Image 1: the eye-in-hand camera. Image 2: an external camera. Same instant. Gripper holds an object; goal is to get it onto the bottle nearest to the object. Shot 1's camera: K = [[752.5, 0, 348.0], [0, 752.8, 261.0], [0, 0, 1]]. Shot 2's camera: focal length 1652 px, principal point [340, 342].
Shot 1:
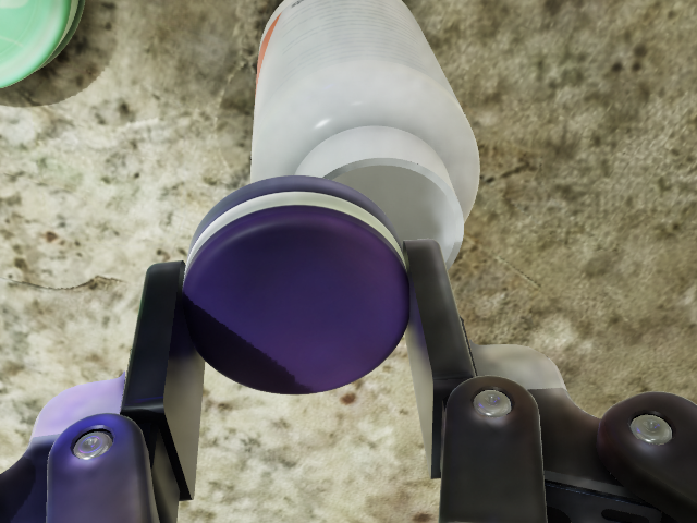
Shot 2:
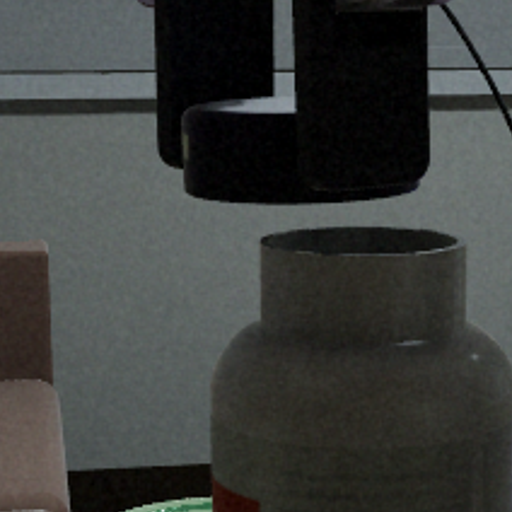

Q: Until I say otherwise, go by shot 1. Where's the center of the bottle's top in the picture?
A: [377, 236]
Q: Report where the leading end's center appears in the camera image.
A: [296, 268]
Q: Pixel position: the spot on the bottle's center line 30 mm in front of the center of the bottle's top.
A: [397, 334]
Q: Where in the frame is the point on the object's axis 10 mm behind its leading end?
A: [297, 301]
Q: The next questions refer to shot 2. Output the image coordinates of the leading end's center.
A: [302, 189]
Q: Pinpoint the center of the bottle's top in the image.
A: [363, 240]
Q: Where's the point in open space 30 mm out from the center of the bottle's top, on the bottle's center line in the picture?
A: [363, 54]
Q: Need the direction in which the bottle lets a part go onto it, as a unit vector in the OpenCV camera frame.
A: [0.00, 0.98, 0.20]
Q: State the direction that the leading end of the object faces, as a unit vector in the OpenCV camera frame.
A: [0.02, 0.98, 0.21]
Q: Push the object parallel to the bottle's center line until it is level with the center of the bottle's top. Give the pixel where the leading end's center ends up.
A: [302, 230]
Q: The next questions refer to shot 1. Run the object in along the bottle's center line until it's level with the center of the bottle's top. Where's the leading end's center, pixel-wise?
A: [295, 247]
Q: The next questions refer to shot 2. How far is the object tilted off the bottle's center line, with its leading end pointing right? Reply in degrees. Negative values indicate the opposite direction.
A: 1.1
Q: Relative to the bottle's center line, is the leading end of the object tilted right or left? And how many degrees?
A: Right, 1.1 degrees
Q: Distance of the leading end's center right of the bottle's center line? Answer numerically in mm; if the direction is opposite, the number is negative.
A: -10
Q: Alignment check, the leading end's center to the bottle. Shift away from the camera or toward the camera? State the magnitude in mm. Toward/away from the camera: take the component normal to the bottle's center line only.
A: Toward, 12 mm
